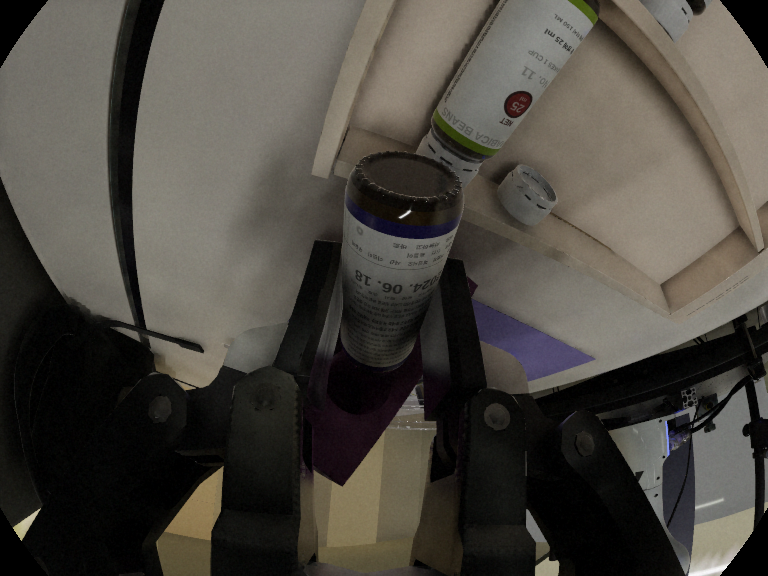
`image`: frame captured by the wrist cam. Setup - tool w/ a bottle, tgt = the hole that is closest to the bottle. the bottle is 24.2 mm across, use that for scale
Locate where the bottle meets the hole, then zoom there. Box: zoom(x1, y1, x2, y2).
zoom(240, 100, 670, 530)
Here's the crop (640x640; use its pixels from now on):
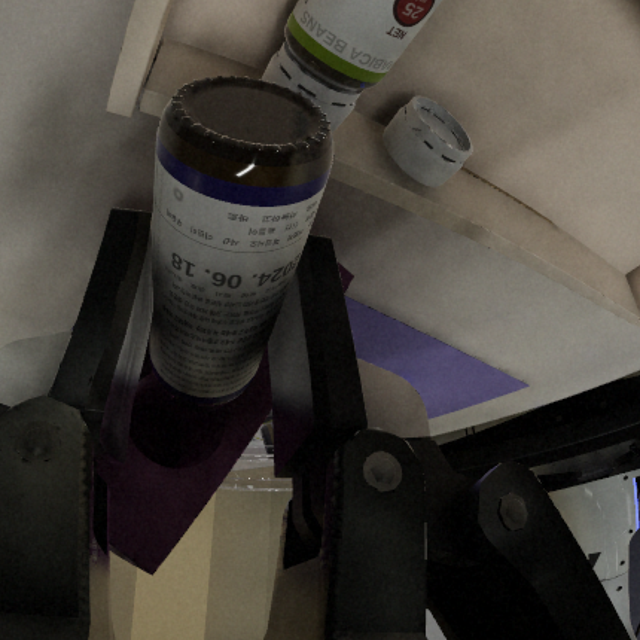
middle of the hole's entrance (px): [176, 417]
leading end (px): [199, 378]
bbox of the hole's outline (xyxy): [125, 368, 225, 468]
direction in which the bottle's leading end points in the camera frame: [-0.12, 0.66, 0.75]
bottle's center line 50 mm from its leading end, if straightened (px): [304, 278]
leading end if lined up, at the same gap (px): [182, 413]
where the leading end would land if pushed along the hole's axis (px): [193, 383]
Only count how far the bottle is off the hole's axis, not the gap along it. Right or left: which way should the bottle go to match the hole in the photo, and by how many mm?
Left, 4.2 mm
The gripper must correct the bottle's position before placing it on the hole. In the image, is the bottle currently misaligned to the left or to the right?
To the right
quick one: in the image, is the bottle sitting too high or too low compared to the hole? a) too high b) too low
a
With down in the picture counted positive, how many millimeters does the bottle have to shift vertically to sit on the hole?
9.2 mm
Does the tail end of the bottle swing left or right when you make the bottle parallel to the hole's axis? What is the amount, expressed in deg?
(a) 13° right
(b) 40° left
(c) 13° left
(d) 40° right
a
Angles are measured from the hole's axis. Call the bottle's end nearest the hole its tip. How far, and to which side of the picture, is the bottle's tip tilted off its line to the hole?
13° to the right
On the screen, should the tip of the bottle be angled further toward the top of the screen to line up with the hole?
Yes
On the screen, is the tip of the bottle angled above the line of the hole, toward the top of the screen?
No
